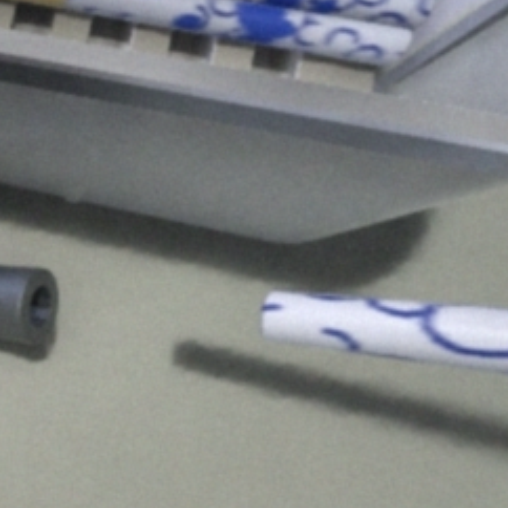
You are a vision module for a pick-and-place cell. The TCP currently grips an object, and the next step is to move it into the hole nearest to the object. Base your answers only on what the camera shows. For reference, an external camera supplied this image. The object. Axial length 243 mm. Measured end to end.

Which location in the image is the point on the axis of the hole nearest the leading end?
(254, 333)
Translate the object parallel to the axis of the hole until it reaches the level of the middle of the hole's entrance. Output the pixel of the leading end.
(55, 293)
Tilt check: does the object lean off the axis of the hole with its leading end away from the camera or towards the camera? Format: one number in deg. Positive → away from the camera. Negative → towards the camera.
0
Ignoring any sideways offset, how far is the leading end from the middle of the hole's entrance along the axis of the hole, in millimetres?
32.3 mm
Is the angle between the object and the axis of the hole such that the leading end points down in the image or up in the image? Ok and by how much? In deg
0°
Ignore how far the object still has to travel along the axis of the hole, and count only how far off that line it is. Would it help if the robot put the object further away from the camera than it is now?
No
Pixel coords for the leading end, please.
(262, 314)
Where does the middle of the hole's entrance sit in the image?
(40, 306)
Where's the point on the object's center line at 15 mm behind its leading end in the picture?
(413, 331)
